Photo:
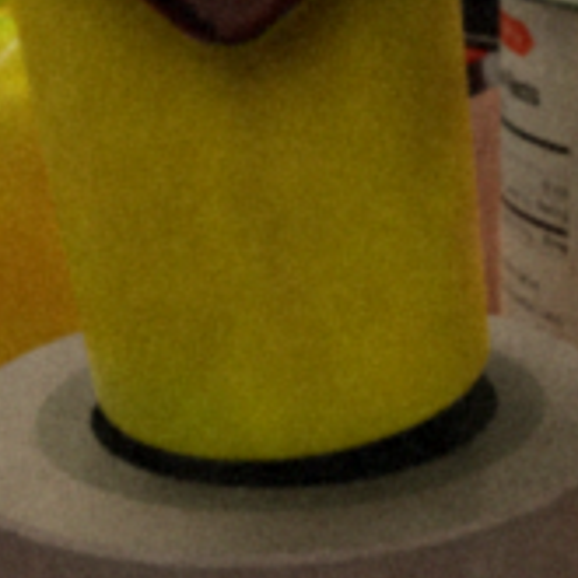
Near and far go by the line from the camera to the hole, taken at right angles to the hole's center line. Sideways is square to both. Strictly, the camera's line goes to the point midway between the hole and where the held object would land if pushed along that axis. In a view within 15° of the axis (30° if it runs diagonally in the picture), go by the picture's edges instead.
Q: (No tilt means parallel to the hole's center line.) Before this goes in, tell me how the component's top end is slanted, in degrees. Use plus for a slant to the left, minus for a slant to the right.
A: +5°
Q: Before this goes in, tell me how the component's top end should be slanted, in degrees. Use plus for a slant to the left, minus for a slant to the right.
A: -5°
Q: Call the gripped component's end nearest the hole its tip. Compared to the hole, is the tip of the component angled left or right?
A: Right.
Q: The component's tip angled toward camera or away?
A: away
